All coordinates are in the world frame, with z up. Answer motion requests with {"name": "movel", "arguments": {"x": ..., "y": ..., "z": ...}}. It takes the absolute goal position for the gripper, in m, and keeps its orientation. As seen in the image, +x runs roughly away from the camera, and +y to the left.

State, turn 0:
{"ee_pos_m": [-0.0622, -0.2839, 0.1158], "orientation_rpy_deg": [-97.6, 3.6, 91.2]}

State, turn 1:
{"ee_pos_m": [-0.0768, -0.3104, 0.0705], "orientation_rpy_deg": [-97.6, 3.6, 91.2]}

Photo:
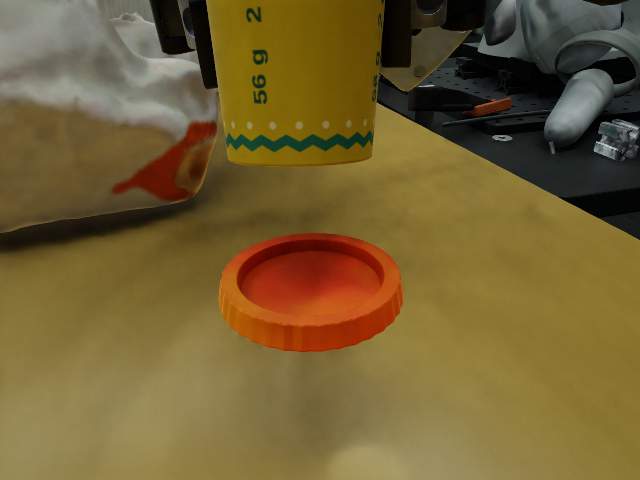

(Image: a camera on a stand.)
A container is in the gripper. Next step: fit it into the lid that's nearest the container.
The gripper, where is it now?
[-0.0768, -0.3104, 0.0705]

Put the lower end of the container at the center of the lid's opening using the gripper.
{"name": "movel", "arguments": {"x": -0.0767, "y": -0.3120, "z": 0.0385}}

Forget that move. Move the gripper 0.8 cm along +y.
{"name": "movel", "arguments": {"x": -0.0768, "y": -0.3024, "z": 0.0705}}

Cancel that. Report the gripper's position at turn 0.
[-0.0622, -0.2839, 0.1158]

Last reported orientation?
[-97.6, 3.6, 91.2]
